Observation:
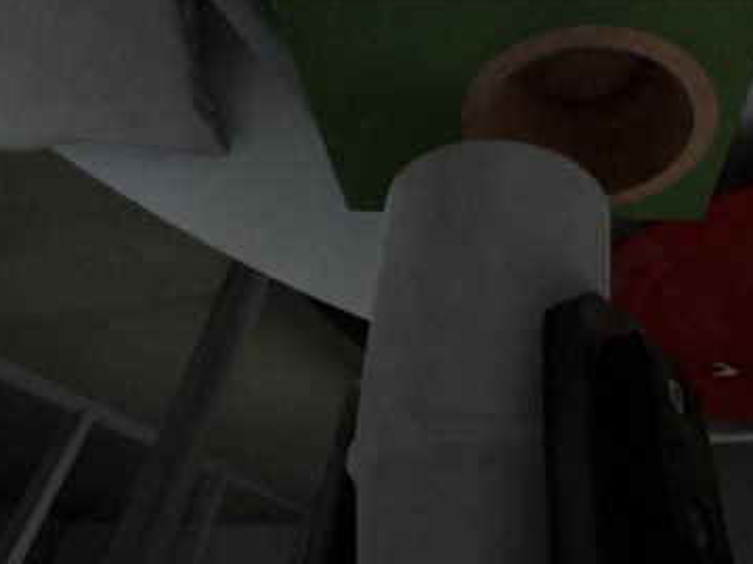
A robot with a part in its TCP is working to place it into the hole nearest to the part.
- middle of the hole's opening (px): (585, 131)
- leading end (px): (497, 216)
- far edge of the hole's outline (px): (580, 196)
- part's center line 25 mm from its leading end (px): (489, 329)
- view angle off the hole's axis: 45°
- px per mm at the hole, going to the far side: 3.2
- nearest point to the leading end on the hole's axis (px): (590, 210)
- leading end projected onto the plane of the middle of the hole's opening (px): (503, 139)

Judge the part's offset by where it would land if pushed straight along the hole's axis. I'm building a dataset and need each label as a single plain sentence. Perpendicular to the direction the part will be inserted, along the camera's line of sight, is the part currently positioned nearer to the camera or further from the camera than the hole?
It is positioned further from the camera.

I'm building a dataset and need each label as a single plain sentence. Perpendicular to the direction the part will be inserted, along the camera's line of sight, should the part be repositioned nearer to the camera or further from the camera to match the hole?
It should be repositioned nearer to the camera.

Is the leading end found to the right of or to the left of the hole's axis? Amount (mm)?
left, 18.6 mm

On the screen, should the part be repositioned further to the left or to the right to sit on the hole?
It should be repositioned further to the right.
